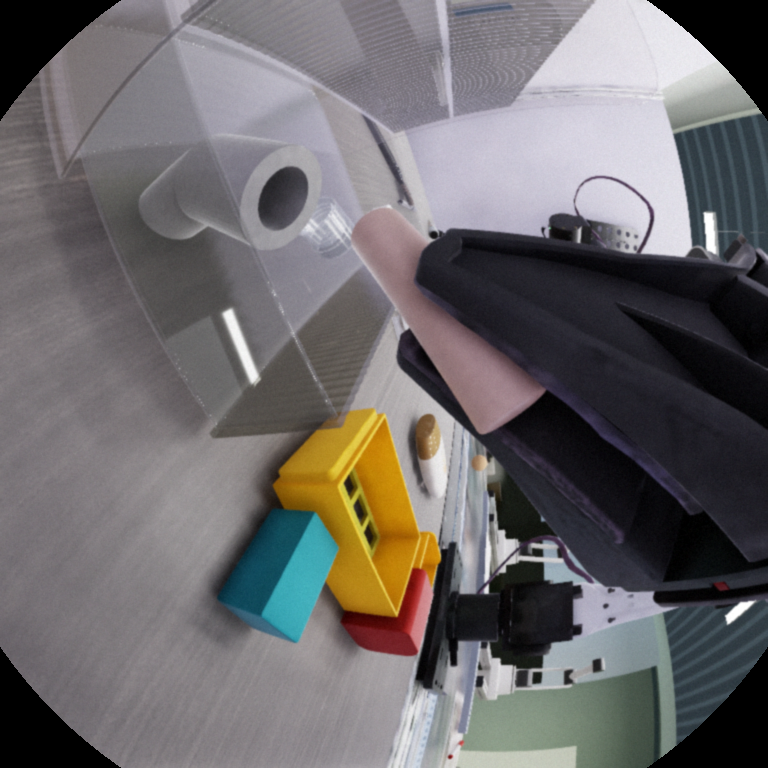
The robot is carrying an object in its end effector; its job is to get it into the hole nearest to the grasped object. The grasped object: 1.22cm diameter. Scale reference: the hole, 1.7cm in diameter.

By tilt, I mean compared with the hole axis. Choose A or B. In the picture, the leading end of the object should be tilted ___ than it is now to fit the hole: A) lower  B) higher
A
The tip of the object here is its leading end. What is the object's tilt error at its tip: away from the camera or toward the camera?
The tip is off by 25° away from the camera.
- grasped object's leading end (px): (378, 232)
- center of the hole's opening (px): (284, 199)
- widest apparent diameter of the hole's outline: 68 px
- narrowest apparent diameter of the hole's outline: 45 px
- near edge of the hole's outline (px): (261, 191)
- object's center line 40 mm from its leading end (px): (499, 390)
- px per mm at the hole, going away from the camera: 2.6
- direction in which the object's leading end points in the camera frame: [-0.46, -0.80, 0.39]
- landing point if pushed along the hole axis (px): (285, 197)
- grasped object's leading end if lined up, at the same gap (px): (377, 235)
